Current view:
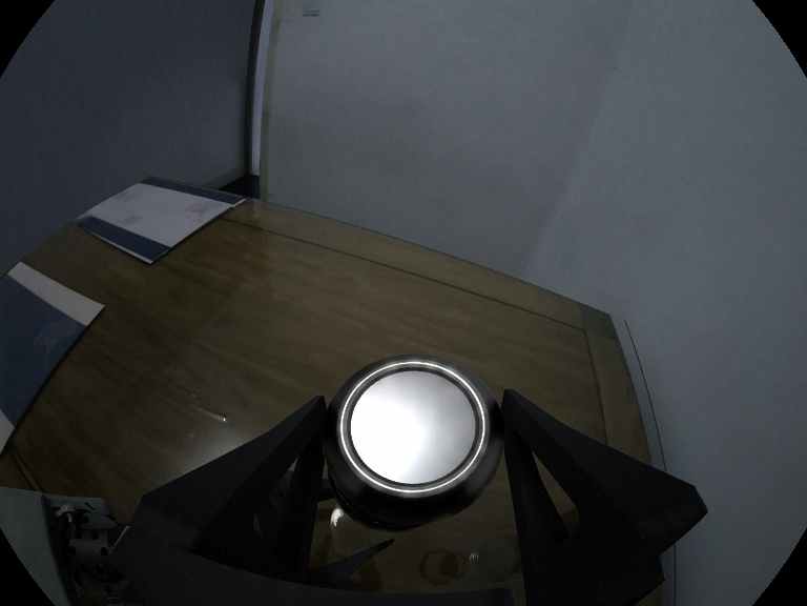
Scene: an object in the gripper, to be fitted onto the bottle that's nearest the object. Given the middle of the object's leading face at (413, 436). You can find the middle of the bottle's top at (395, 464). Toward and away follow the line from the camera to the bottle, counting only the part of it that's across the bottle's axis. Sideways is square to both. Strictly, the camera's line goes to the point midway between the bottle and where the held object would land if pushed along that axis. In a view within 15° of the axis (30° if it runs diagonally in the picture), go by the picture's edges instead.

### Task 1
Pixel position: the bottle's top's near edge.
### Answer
(362, 521)
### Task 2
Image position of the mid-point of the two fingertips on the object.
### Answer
(413, 407)
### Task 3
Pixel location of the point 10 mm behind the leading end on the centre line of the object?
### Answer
(413, 425)
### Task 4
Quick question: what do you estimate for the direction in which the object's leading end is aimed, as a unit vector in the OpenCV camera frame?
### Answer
[0.03, 0.70, 0.71]
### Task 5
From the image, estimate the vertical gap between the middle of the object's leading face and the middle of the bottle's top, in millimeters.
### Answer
31.3
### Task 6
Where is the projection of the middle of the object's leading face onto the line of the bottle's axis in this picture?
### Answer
(411, 436)
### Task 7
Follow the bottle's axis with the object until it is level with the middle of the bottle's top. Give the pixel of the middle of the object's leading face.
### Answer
(397, 464)
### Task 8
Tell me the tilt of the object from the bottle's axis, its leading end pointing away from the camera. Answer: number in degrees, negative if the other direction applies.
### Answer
+10
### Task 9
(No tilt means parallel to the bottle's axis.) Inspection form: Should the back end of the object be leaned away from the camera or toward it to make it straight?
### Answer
The back end should be leaned 10° away from the camera.
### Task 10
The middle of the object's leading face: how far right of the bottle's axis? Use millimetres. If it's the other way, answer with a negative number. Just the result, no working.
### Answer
+0.5
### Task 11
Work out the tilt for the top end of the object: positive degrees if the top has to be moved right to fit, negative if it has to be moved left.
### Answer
+10°
